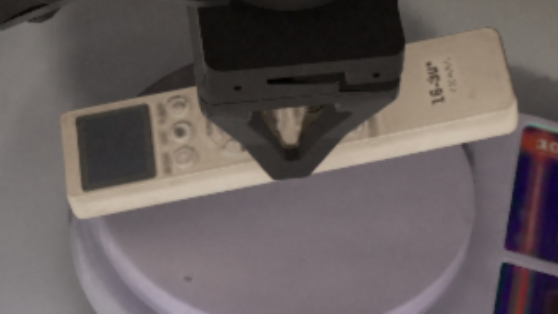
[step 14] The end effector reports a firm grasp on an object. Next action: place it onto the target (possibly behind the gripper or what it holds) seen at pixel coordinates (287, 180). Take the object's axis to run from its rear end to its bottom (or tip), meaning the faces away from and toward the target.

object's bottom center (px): (292, 138)
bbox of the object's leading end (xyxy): [73, 56, 517, 222]
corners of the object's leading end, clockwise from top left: (73, 141), (497, 56), (517, 134), (80, 222)
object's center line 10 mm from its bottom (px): (288, 122)
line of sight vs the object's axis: 36°
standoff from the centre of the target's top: 25.3 mm
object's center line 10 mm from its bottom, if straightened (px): (294, 119)
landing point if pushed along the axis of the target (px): (287, 183)
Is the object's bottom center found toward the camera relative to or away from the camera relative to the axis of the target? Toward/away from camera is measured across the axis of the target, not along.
toward
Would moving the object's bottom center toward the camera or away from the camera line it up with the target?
away
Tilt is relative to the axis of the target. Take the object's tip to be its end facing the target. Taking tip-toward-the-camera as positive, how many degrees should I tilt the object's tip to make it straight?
9 degrees
